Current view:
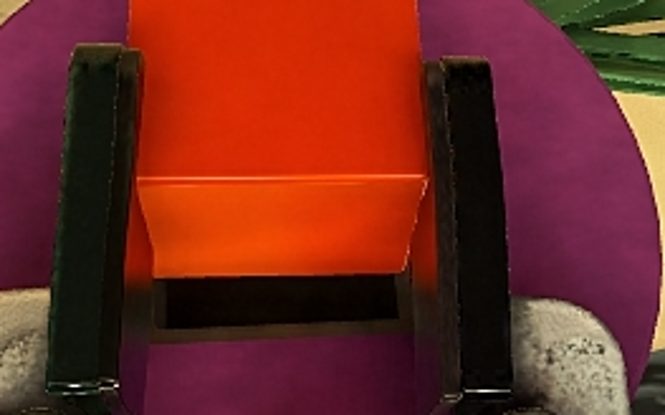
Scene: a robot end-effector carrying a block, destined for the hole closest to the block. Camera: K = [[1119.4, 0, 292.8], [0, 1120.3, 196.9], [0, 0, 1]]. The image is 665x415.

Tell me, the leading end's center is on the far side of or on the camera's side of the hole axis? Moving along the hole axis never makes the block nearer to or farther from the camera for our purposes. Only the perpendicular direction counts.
far side
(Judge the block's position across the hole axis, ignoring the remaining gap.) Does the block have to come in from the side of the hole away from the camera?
Yes
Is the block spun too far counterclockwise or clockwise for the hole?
Clockwise
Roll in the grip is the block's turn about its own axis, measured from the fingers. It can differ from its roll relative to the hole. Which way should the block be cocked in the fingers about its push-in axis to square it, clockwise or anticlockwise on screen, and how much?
clockwise, 1.6°
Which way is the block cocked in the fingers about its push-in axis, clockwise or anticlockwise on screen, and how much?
anticlockwise, 1.6°
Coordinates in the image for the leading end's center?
(274, 166)
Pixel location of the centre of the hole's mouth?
(279, 210)
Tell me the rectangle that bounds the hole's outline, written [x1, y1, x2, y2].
[153, 102, 415, 330]
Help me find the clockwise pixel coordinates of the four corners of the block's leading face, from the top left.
(154, 67), (389, 64), (405, 276), (146, 280)
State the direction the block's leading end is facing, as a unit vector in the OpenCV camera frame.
[-0.02, 0.44, 0.90]
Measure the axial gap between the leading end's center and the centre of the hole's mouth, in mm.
9.1 mm
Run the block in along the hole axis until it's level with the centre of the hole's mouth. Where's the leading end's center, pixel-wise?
(274, 198)
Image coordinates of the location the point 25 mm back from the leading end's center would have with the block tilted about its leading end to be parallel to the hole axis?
(272, 59)
